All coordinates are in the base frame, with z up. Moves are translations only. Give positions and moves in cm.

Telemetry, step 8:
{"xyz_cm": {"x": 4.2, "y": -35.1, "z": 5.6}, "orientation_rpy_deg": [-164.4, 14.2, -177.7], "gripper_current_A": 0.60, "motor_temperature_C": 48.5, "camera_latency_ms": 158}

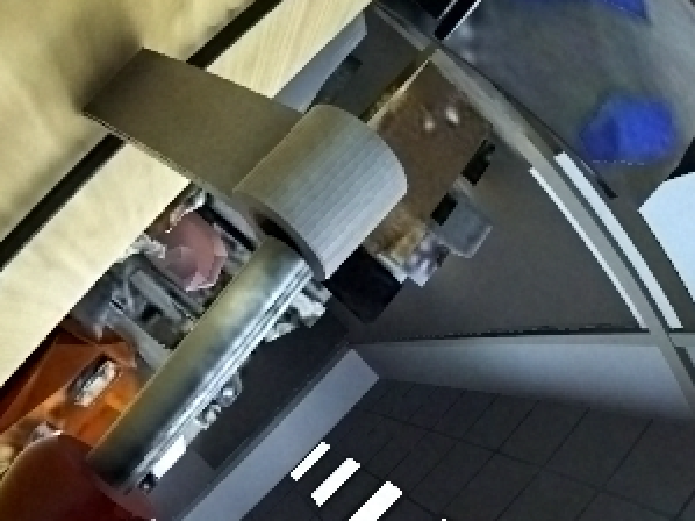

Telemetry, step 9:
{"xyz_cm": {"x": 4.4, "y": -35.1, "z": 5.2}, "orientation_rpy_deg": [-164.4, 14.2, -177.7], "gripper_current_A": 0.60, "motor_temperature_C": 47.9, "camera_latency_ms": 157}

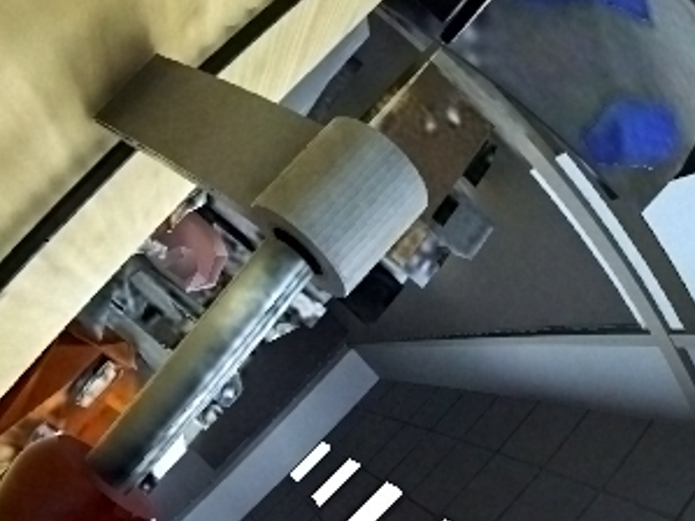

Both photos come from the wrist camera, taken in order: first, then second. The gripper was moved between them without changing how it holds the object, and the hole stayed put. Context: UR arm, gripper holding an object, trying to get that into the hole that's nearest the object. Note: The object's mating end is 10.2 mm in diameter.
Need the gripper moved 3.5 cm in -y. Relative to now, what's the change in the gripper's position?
{"x": 0.0, "y": -3.5, "z": 0.0}
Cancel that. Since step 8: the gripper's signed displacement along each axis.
{"x": 0.2, "y": 0.0, "z": -0.4}
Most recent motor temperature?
47.9 C
